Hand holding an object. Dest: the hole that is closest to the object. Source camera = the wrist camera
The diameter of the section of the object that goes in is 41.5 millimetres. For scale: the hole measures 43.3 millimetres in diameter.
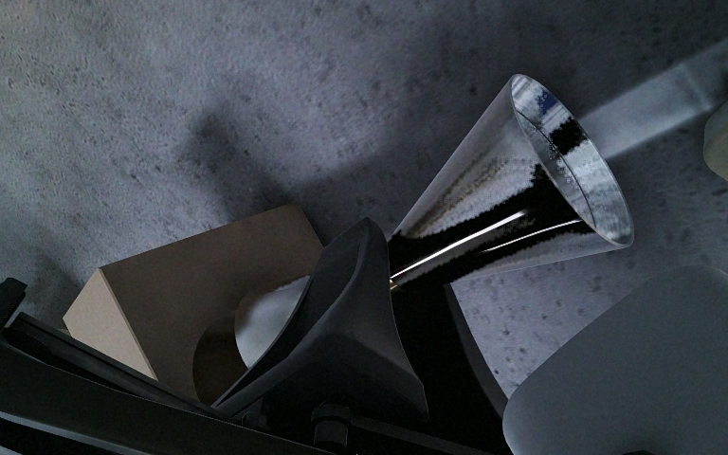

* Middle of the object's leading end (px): [286, 337]
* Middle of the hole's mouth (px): [255, 370]
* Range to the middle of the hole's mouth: 19.8 cm
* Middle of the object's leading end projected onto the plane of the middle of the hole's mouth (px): [279, 342]
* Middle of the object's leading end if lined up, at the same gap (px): [262, 366]
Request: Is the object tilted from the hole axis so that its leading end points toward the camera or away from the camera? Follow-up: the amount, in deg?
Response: Toward, 8°
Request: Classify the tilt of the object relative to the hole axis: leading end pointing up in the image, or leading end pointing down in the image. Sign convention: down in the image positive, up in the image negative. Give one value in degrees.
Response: 1
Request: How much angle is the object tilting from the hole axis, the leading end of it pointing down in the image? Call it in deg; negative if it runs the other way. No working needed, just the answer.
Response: 1
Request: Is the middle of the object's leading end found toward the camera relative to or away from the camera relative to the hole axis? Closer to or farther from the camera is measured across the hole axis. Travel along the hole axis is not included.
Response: Away
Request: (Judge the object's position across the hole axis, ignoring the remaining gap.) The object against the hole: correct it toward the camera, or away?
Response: toward the camera
